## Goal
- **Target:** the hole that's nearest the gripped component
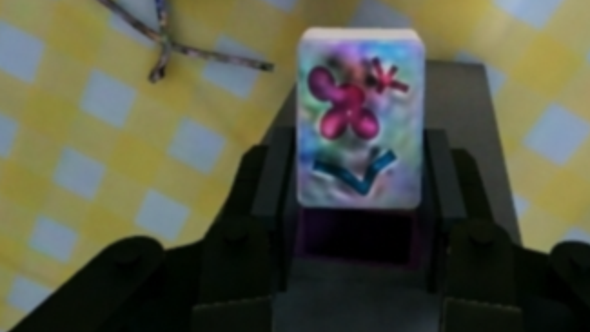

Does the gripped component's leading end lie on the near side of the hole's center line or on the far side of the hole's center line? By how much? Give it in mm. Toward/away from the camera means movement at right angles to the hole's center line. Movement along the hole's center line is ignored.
near side, 0.2 mm

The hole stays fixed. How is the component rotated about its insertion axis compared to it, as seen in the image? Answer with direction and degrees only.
counterclockwise 7 degrees

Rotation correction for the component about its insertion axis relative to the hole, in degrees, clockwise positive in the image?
+7

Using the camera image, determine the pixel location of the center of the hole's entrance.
(354, 233)

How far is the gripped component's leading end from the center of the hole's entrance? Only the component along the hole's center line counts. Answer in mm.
13.1 mm

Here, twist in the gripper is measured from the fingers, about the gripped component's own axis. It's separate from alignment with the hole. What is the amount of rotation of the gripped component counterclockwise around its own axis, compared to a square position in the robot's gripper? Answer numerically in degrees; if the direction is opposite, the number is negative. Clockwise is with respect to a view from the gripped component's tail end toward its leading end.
0

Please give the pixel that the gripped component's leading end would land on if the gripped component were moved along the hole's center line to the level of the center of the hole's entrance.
(356, 234)

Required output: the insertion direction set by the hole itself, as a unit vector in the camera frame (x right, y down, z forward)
[-0.06, 0.92, 0.40]

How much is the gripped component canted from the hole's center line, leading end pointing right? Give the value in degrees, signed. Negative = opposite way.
1

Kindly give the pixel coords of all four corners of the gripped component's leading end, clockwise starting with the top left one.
(304, 177), (412, 179), (420, 211), (297, 209)

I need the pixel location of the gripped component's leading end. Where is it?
(358, 193)

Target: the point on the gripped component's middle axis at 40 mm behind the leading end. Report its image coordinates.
(363, 43)

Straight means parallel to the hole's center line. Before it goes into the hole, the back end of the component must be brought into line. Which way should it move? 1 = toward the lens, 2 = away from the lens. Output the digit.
1

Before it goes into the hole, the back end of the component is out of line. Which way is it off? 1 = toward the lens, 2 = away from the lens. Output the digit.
2

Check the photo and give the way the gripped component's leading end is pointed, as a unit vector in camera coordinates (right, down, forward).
[-0.04, 0.97, 0.24]
